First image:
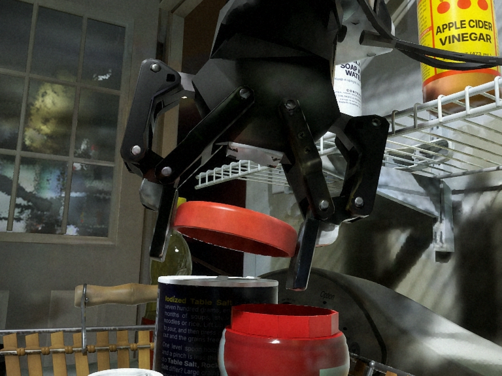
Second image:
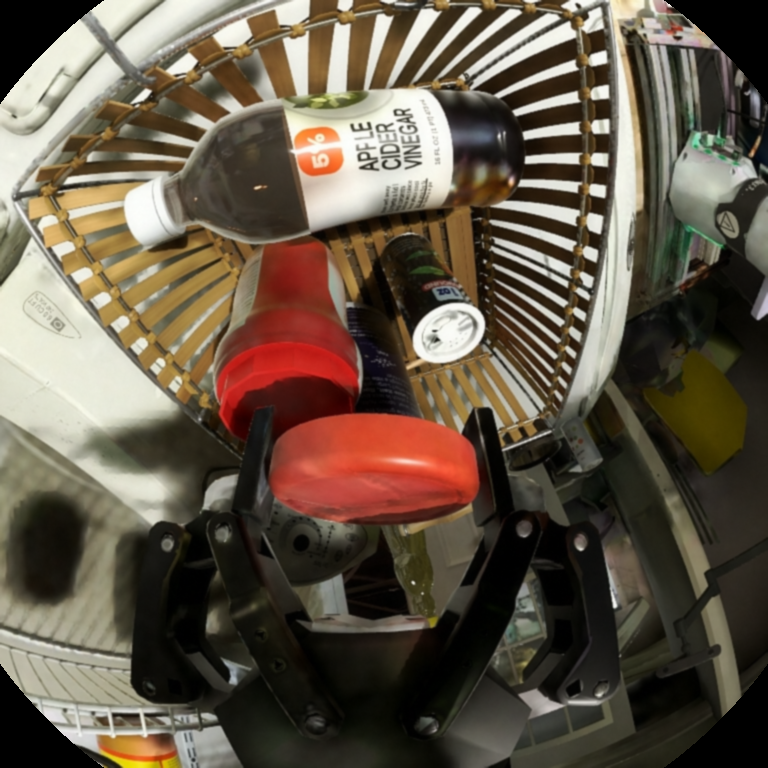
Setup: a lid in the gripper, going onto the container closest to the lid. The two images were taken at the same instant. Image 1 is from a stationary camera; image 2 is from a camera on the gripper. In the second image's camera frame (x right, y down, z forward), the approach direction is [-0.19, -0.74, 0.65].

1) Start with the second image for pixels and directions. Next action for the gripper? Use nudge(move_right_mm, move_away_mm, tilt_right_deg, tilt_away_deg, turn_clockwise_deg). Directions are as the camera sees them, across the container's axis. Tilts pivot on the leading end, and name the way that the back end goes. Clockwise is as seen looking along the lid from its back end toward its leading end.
nudge(-29.5, 15.9, 11, -5, 0)
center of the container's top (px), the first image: [284, 309]
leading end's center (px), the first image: [232, 243]
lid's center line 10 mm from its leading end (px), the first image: [237, 224]
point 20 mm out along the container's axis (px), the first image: [284, 272]
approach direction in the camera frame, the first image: [-0.04, 0.99, -0.16]
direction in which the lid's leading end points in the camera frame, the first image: [-0.22, 0.94, -0.24]
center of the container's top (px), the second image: [288, 417]
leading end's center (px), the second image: [374, 465]
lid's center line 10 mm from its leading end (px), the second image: [373, 494]
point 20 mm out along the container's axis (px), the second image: [289, 459]
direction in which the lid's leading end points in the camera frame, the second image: [0.01, -0.79, 0.61]
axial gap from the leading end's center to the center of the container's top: 34.3 mm
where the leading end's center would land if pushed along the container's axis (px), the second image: [358, 386]
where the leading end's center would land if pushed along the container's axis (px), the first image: [229, 310]
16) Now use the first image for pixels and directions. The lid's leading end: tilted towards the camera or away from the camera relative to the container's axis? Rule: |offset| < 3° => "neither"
towards
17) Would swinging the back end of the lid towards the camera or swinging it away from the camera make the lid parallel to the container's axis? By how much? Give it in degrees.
5° towards
